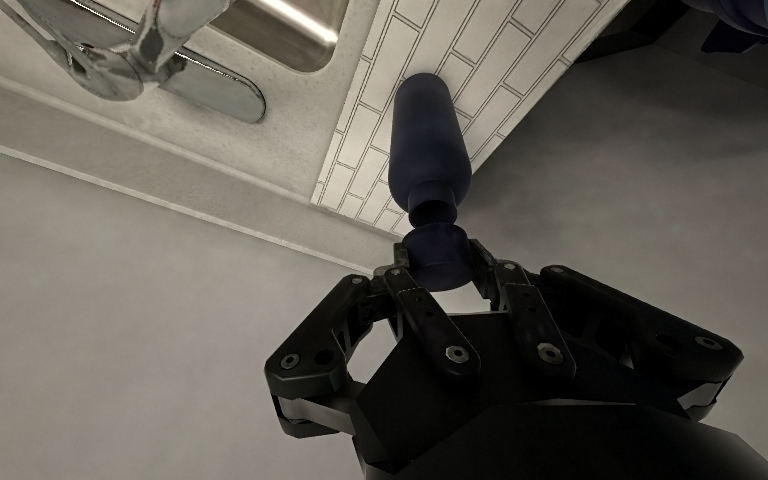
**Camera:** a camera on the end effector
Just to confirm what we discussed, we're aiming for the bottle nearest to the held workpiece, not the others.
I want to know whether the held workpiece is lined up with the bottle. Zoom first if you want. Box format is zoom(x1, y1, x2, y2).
zoom(320, 150, 480, 310)
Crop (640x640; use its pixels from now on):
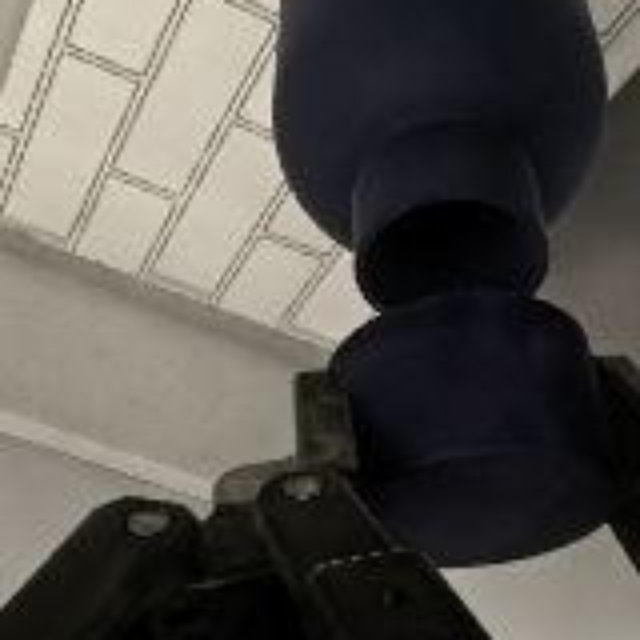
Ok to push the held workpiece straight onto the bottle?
No. Swing the held workpiece's back end 3 degrees to the left and 10 degrees toward the viewer, pivoting on its leading end. Move the held workpiece 0.9 mm to the right and 8.2 mm away from the viewer. Then slide it straight on.
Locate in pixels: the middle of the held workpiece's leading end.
x=454, y=364
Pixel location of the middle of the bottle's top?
x=450, y=266
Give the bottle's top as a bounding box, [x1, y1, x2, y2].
[354, 191, 548, 332]
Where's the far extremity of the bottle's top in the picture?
x=456, y=332
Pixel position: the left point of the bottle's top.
x=353, y=277
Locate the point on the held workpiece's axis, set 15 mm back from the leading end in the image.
x=467, y=446
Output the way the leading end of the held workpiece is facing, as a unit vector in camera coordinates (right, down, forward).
[-0.04, -0.84, 0.54]
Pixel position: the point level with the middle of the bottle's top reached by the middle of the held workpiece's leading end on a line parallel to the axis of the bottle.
x=442, y=235
